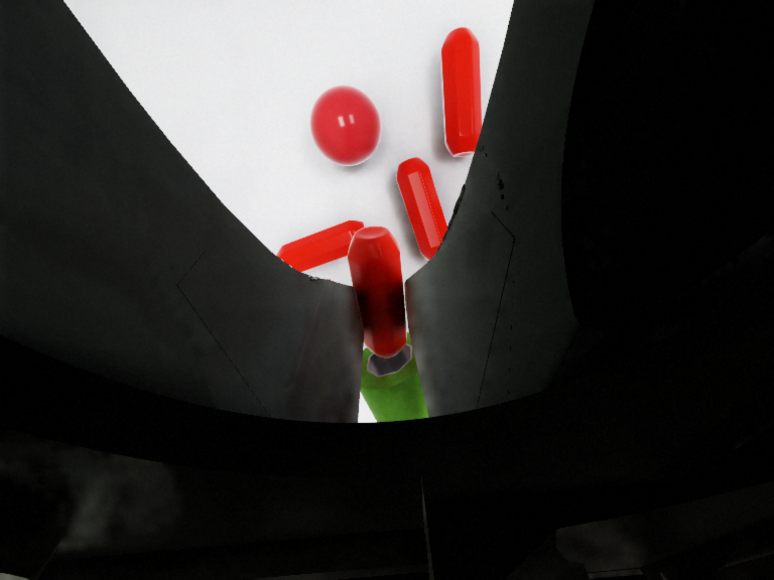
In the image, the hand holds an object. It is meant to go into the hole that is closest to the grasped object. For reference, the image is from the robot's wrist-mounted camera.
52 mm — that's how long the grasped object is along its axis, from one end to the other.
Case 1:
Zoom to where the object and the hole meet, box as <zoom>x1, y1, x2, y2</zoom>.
<zoom>260, 230, 470, 440</zoom>
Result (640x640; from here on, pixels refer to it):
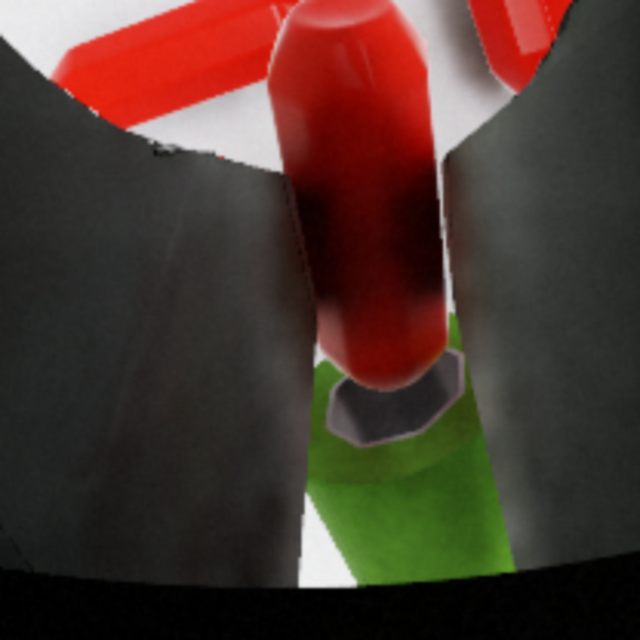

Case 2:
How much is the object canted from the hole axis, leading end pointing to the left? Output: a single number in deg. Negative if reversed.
12

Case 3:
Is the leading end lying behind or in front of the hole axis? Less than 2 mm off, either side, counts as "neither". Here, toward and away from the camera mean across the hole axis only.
behind

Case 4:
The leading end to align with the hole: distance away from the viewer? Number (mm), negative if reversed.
-3.5

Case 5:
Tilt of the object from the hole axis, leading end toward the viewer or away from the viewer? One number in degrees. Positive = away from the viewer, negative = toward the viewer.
13

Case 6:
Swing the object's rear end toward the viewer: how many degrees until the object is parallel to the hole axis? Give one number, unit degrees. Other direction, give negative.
-13

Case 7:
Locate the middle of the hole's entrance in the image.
[395, 389]

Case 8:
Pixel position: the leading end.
[388, 361]

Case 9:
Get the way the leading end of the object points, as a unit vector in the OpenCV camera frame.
[0.10, 0.82, 0.57]

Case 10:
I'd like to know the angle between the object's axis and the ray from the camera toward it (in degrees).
44

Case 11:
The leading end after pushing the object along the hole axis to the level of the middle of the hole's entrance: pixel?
[394, 373]

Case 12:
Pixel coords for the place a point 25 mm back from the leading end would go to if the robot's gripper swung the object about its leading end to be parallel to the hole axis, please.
[317, 209]
